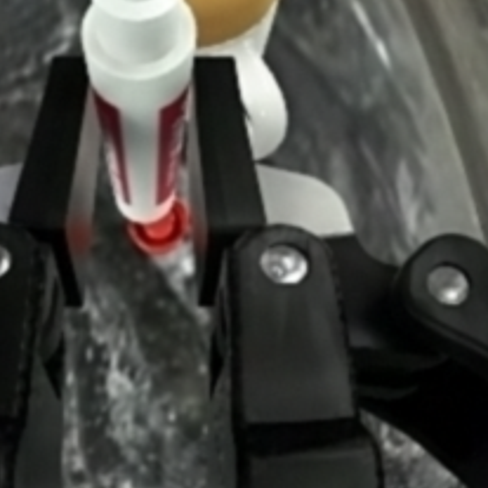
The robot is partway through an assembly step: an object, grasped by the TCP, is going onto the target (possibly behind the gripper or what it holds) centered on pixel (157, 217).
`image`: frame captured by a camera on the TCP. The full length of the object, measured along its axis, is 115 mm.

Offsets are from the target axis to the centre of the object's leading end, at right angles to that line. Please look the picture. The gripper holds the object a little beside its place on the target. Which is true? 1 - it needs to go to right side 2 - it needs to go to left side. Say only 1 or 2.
1
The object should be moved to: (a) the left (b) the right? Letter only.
b
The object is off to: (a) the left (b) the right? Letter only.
a
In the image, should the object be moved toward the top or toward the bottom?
Bottom
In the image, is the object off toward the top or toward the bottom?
Top
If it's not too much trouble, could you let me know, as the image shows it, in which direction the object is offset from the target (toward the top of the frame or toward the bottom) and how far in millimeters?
Toward the top of the frame, 6.3 mm
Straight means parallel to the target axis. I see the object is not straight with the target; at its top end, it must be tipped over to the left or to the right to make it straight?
It must be tipped to the left.
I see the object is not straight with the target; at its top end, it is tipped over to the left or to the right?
It is tipped to the right.
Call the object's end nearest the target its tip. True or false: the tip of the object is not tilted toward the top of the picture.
True
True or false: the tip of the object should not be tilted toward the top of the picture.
False
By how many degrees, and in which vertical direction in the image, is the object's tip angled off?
2.9° down
